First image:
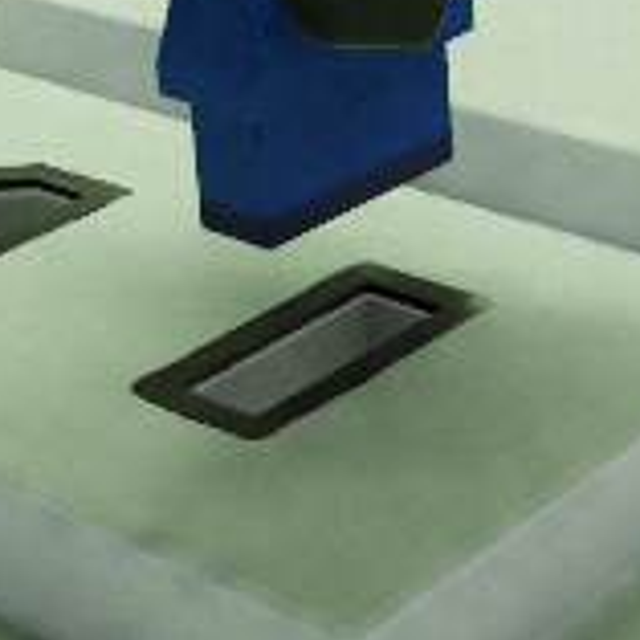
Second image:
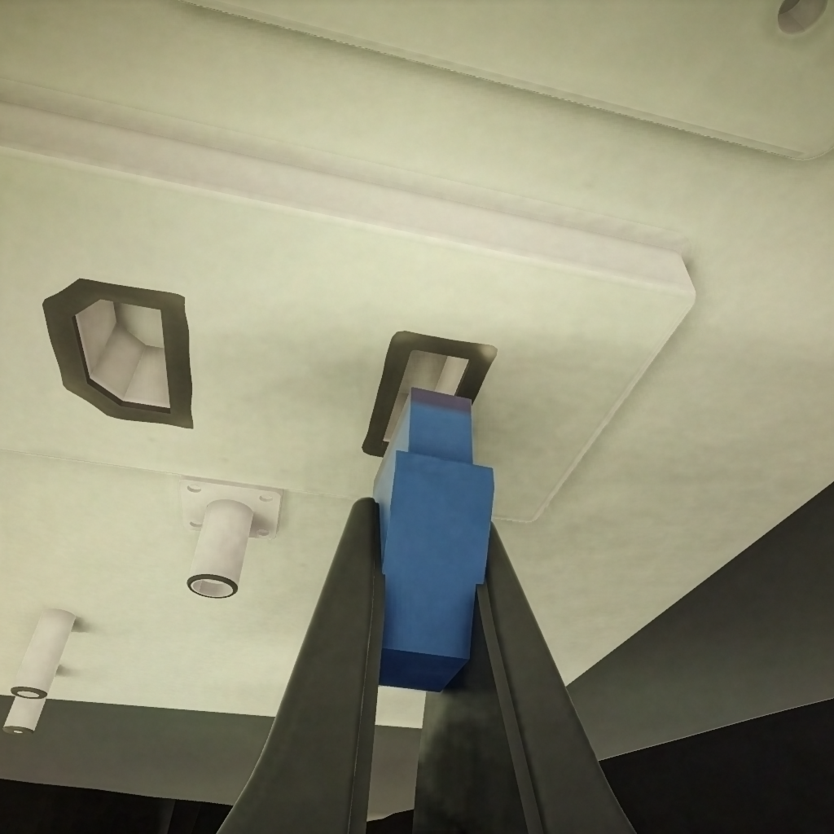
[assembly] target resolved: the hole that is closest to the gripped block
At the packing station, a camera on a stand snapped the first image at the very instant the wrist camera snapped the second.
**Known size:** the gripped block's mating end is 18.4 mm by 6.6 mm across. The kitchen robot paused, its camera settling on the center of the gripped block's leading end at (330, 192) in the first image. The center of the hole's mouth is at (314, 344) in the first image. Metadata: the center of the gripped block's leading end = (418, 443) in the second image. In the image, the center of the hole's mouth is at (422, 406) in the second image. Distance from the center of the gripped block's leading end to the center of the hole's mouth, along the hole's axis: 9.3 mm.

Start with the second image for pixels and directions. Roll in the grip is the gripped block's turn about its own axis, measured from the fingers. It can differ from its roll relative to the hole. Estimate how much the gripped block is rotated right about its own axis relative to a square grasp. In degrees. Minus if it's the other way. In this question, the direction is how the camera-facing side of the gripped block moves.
+2
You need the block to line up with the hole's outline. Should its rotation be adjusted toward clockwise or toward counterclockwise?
It should be adjusted toward counterclockwise.
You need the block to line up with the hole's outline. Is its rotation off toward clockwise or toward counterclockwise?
It's off toward clockwise.
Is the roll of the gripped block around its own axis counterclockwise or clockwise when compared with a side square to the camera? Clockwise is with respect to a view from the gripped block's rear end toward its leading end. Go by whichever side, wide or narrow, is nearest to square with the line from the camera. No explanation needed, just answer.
Clockwise
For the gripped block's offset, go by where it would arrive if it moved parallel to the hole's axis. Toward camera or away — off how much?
4 mm toward the camera.
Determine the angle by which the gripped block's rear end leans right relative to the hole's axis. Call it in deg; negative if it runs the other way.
-1
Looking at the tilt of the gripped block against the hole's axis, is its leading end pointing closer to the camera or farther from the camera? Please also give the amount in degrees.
0 degrees
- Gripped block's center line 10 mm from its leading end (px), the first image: (320, 54)
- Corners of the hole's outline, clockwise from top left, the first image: (172, 385), (366, 279), (447, 306), (254, 417)
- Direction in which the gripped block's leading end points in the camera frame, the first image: [0.07, 0.98, 0.21]
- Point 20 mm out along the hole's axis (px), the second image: (420, 544)
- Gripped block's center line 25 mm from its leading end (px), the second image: (410, 663)
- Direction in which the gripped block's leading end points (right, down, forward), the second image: [0.03, -0.77, 0.64]
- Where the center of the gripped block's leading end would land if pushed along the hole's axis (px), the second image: (419, 384)
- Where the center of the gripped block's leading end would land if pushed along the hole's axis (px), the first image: (337, 318)
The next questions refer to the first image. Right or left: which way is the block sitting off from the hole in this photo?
right
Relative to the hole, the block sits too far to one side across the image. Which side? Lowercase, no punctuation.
right
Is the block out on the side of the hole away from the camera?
Yes
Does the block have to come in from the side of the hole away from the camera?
Yes
